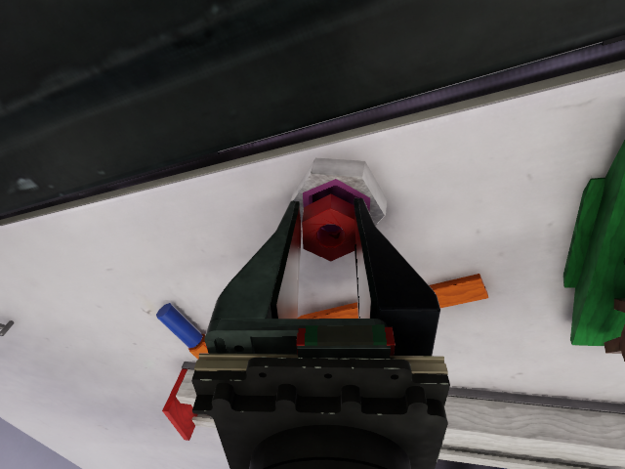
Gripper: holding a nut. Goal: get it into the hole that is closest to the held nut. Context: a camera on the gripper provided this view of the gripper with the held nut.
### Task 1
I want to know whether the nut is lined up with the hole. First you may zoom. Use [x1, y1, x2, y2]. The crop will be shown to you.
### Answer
[290, 160, 390, 260]
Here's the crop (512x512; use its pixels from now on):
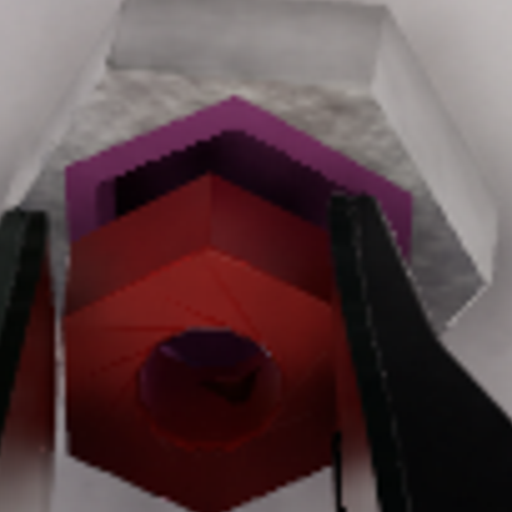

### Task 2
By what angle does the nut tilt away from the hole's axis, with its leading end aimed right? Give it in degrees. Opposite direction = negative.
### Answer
-7

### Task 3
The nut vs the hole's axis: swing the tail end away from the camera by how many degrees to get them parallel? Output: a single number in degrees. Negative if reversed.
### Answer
8

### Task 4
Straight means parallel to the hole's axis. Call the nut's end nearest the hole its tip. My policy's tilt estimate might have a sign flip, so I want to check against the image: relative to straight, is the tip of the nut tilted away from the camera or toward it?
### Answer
The tip is tilted away from the camera.

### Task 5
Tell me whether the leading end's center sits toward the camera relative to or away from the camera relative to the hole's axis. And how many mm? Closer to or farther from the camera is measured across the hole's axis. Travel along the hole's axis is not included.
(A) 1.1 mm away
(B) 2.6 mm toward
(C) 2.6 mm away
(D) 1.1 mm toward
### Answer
C

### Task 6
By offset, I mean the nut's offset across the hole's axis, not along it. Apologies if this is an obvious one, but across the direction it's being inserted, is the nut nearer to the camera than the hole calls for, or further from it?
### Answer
further

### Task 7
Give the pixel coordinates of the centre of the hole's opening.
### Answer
(235, 261)

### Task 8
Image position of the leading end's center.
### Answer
(209, 310)

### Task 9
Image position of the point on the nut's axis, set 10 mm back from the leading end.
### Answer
(209, 366)

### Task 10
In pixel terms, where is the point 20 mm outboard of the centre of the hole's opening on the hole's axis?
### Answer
(206, 388)

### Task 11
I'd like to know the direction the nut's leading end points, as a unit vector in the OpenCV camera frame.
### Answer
[0.04, -0.57, 0.82]

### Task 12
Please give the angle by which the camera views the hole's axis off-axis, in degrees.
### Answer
38

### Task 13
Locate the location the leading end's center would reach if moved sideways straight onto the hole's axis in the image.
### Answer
(228, 294)

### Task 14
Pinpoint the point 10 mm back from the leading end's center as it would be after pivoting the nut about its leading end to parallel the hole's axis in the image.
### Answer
(194, 374)

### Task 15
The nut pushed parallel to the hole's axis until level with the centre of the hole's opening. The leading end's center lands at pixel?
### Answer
(218, 277)
